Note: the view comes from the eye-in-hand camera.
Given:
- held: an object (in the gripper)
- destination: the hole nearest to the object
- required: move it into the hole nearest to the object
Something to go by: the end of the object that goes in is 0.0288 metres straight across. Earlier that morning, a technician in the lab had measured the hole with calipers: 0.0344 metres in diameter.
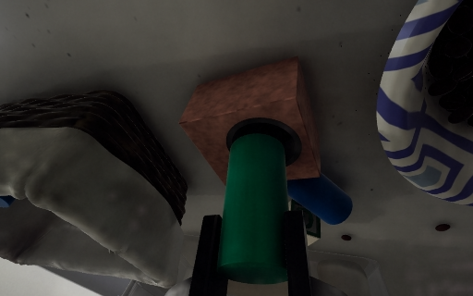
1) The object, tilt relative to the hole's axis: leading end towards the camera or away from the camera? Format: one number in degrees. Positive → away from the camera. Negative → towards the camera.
0
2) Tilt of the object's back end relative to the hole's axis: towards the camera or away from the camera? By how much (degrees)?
0°
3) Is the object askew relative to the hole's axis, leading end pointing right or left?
Left
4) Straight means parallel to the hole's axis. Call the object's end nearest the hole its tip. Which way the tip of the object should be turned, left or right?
It should be turned to the right.
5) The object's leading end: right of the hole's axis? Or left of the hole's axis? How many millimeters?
Left, 2.6 mm
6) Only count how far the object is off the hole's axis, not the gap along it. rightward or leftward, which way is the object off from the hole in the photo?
leftward
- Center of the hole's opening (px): [262, 146]
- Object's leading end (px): [257, 152]
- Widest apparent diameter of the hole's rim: 64 px
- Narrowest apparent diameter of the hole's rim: 43 px
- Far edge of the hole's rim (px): [259, 165]
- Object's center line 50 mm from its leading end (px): [254, 247]
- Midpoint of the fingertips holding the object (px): [256, 221]
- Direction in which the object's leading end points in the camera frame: [0.07, -0.75, 0.66]
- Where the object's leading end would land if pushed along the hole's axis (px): [258, 146]
